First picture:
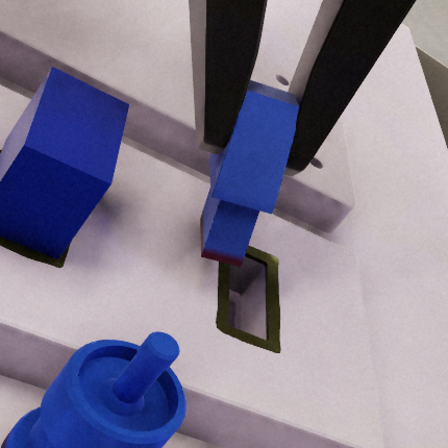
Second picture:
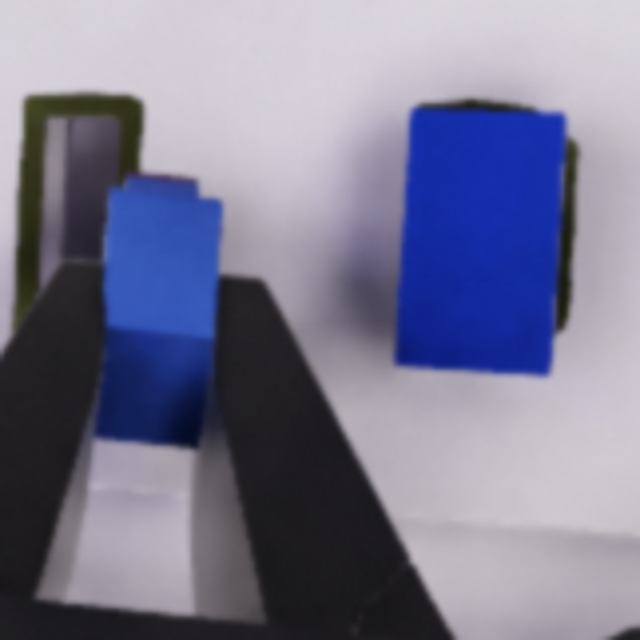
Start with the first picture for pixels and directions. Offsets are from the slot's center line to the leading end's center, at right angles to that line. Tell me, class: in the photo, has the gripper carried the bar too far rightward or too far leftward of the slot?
It has carried it too far leftward.
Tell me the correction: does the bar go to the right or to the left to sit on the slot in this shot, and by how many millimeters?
To the right, 9 millimeters
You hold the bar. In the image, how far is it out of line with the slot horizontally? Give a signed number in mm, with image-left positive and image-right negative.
+9 mm
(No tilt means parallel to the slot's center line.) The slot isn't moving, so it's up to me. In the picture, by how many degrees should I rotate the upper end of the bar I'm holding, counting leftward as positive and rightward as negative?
-18.4°
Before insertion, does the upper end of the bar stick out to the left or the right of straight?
left
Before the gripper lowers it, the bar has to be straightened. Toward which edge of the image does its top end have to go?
Right
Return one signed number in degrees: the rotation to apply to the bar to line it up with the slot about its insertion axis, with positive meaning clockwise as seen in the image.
-4.9
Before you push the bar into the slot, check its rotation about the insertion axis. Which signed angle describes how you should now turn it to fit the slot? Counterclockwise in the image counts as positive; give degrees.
+4.9°
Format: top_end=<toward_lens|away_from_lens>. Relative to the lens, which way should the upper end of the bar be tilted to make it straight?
top_end=toward_lens
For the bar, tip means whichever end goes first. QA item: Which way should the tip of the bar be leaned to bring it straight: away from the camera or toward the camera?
The tip should be leaned 12.5° away from the camera.
